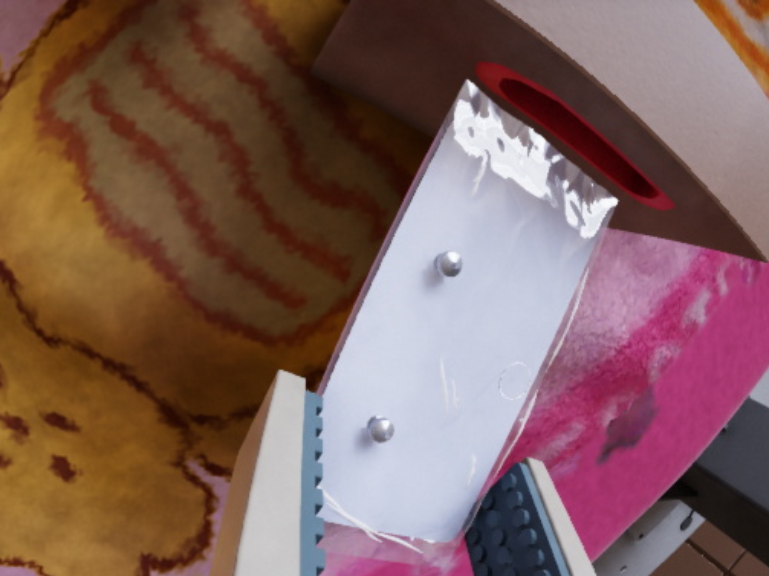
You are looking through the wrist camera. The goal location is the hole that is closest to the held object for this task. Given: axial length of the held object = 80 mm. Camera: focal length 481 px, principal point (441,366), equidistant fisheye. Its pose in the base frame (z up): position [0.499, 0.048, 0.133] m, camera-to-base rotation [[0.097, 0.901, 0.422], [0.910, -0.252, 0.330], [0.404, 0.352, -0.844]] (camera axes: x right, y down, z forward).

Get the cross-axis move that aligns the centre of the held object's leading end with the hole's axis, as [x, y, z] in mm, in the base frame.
[4.2, 6.3, -0.7]
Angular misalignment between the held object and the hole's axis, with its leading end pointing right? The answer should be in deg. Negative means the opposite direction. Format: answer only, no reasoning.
-1
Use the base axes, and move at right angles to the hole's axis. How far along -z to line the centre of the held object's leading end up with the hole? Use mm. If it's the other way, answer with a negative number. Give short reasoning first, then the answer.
Move right ≈ 5.9 mm, along [0.46, 0.69, 0.55]
Move farther from the camera ≈ 4.8 mm, along [0.31, 0.46, -0.83]
z: 5.9 × 0.55 + 4.8 × -0.83 = -0.7 mm
=> 0.7
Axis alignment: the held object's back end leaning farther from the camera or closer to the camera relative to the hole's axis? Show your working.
If it were straight, the held object would be seen about 70° from end-on
It's seen about 64° from end-on
Its back end leans 70 - 64 = 6° closer to the camera, so its leading end points farther from the camera
=> closer
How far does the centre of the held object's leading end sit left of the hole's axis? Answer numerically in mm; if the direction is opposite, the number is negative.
5.9
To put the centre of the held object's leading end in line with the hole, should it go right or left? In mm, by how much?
right, 5.9 mm
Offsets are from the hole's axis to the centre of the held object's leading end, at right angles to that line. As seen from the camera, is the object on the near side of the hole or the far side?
near
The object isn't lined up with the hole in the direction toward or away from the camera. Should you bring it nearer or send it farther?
Farther
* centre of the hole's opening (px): (587,143)
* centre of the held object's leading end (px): (551,143)
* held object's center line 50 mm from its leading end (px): (428,407)
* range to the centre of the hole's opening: 9.3 cm
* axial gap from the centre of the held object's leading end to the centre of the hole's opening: 4.9 mm
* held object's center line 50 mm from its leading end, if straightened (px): (428,400)
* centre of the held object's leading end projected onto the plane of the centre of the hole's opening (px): (562,120)
